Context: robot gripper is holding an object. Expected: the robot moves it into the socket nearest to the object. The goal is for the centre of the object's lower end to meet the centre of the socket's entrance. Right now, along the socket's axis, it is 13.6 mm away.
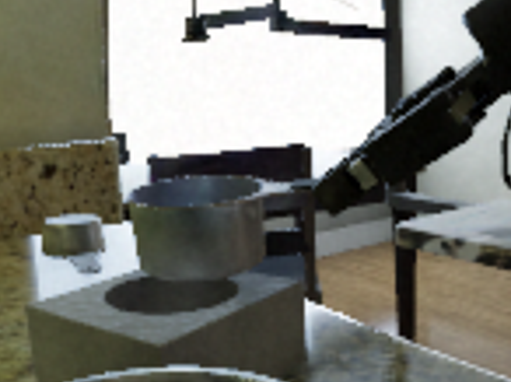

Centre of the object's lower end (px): (202, 261)
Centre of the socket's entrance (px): (171, 292)
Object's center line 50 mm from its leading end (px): (194, 183)
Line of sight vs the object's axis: 72.3°
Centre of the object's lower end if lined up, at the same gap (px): (169, 270)
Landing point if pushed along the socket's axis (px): (203, 282)
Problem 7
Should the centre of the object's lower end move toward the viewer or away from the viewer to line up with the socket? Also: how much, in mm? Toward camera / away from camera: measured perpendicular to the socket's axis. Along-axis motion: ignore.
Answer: Hard to tell from this view: somewhere between 31.0 mm toward and 1.0 mm toward. A closer look or another angle would help.
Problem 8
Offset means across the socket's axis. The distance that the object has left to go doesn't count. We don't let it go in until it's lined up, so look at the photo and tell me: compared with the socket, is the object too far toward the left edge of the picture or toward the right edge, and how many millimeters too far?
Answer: Toward the right edge, 20.6 mm
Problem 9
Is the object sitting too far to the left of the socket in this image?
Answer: No
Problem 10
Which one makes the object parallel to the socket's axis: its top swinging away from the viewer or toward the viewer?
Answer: Away
